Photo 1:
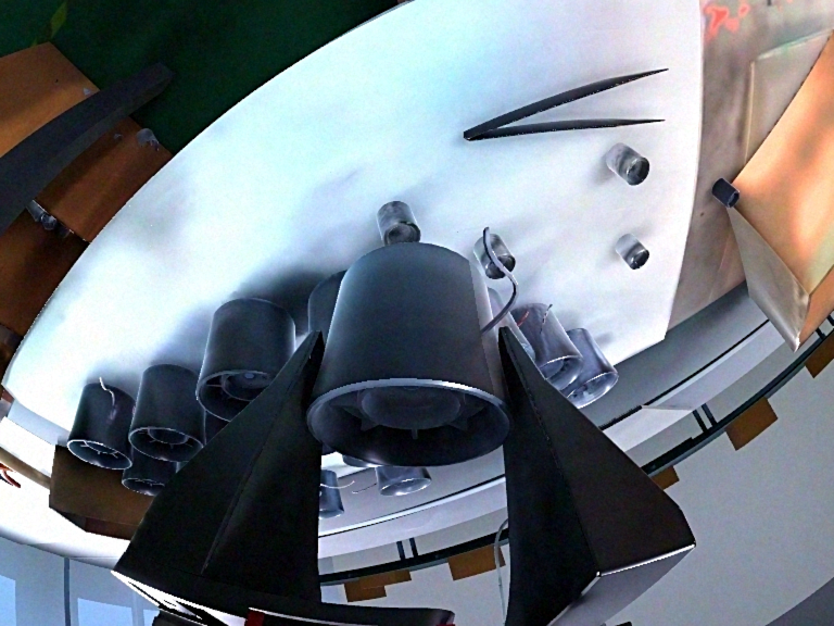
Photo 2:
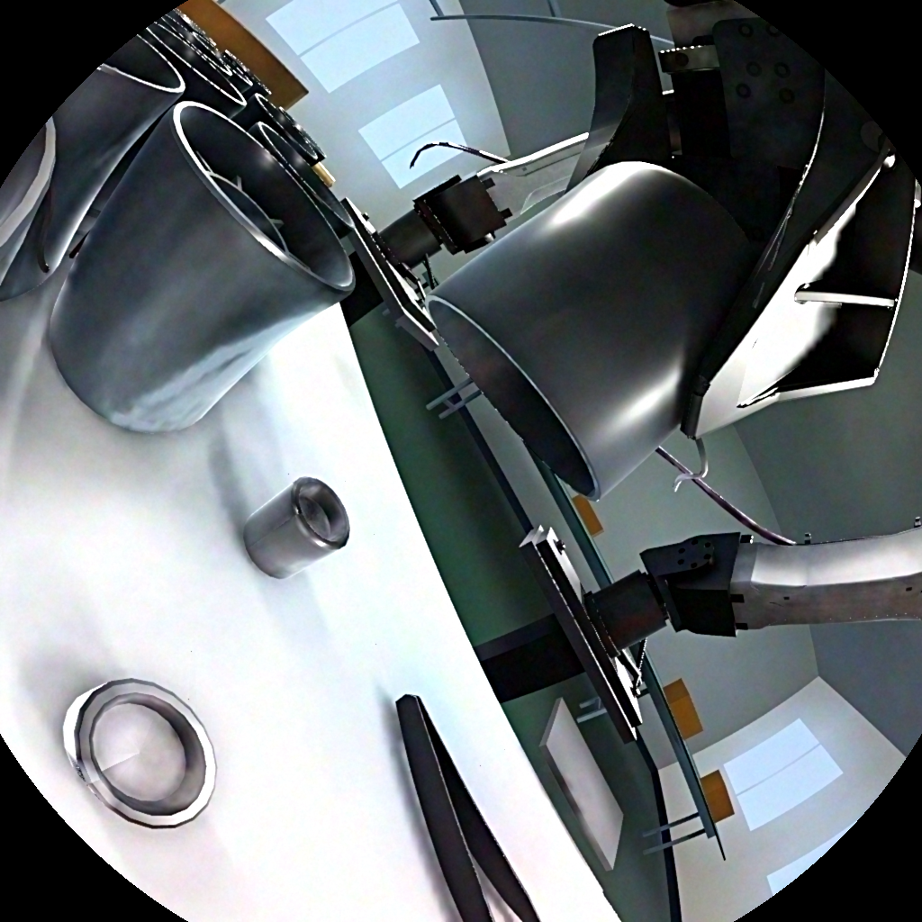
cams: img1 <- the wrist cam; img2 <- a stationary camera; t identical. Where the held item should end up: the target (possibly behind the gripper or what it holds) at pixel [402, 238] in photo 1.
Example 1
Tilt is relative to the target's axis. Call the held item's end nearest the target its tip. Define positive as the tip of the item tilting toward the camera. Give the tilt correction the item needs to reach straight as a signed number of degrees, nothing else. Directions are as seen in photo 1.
3

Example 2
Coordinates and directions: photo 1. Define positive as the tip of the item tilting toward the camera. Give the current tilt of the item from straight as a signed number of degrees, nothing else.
-3

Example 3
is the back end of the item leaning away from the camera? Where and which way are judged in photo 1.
no

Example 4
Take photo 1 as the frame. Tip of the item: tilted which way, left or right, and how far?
13° to the right

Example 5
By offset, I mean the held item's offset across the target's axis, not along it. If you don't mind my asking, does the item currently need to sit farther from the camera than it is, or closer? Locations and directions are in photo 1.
farther

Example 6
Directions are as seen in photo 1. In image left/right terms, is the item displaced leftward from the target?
Yes

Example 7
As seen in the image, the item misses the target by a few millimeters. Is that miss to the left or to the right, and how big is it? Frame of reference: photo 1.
To the left, 3.6 mm

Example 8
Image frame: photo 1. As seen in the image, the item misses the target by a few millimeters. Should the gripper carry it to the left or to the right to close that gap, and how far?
To the right, 3.6 mm
